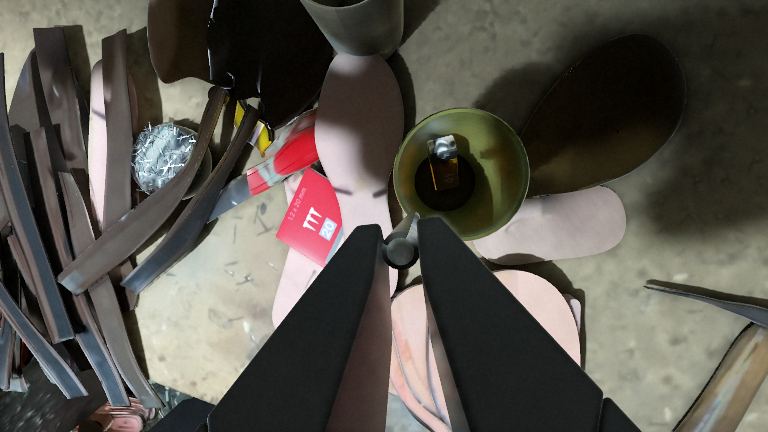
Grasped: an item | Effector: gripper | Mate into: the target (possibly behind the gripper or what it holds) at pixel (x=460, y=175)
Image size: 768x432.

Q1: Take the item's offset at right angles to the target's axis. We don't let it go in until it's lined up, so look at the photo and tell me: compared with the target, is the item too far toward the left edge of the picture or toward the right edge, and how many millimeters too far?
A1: Toward the left edge, 25.1 mm
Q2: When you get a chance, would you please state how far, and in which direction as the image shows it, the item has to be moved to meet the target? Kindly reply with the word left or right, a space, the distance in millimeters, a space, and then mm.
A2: right 25.1 mm
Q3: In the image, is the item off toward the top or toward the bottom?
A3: Bottom
